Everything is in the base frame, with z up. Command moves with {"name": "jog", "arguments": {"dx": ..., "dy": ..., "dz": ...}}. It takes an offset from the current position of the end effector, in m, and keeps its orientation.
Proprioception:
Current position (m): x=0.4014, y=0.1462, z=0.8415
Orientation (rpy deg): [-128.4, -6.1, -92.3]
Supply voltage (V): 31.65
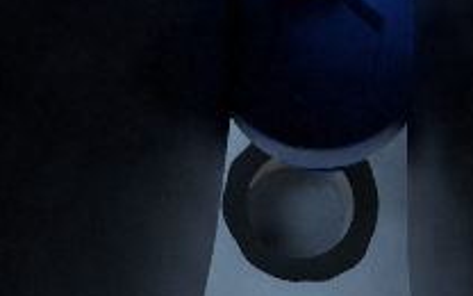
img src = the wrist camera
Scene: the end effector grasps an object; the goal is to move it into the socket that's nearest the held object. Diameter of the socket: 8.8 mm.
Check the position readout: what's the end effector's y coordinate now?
0.1462 m
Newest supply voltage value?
31.65 V
